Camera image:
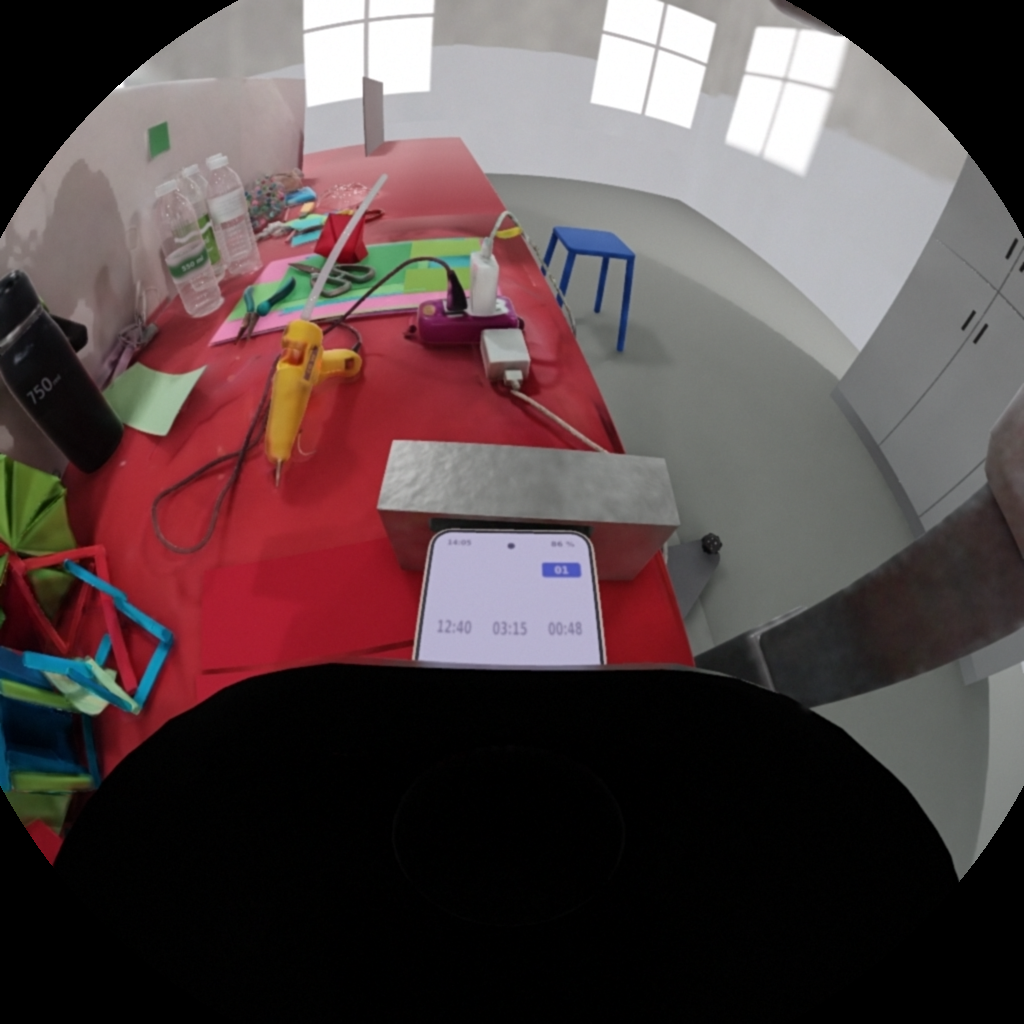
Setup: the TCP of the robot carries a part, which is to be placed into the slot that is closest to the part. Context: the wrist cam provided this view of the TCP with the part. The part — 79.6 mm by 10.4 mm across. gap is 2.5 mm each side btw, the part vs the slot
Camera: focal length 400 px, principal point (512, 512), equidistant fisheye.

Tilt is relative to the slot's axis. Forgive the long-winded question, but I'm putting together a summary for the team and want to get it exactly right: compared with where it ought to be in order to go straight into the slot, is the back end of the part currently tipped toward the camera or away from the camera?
Toward

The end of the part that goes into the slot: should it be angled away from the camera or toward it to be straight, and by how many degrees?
Toward the camera, 8.5°

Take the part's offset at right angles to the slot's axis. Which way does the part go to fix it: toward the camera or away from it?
Away from the camera, 3.4 mm.

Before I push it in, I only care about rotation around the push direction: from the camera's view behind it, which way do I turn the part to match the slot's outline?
Clockwise
